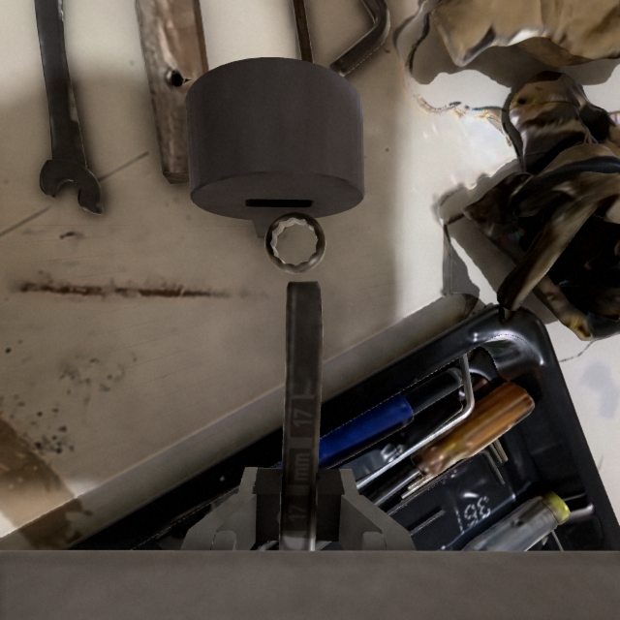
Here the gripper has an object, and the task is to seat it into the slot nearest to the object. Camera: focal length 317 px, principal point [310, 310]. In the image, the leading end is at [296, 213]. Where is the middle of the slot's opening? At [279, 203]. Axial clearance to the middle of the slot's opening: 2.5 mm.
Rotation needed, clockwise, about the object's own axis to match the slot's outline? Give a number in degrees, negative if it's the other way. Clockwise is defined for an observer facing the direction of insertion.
16
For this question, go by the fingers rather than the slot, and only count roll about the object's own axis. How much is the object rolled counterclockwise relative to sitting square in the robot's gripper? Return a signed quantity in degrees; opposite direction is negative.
8
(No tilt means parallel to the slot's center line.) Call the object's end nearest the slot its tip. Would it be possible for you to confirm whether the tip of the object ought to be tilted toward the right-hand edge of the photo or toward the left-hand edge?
It ought to be tilted toward the left-hand edge.
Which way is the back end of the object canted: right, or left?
It's canted left.
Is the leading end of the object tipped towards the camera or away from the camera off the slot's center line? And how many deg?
away, 1°
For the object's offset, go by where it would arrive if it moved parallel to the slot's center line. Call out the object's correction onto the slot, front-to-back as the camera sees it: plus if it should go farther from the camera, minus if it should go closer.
-4.4 mm
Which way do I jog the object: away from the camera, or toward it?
toward
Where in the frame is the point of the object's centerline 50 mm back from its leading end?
[293, 349]
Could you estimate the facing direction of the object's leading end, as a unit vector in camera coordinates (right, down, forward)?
[0.03, -1.00, -0.05]
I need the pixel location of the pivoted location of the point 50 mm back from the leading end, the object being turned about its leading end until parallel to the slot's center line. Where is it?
[301, 348]
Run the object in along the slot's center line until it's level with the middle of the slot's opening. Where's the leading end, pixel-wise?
[296, 206]
